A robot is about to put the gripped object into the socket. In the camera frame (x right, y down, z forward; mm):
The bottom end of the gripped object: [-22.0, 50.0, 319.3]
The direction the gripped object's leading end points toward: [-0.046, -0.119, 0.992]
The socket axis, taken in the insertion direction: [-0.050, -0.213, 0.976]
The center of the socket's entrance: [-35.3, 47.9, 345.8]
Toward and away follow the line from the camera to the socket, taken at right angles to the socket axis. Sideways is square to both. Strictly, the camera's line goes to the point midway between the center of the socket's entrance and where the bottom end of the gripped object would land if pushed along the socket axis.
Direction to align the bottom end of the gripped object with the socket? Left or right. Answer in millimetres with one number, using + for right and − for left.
-11.5

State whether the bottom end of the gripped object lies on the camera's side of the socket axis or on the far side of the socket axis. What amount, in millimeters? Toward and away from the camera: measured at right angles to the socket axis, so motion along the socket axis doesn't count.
4.9 mm to the camera's side

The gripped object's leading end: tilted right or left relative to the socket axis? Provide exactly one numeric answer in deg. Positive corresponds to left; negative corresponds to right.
-1

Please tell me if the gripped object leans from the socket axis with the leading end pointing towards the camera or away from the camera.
Away
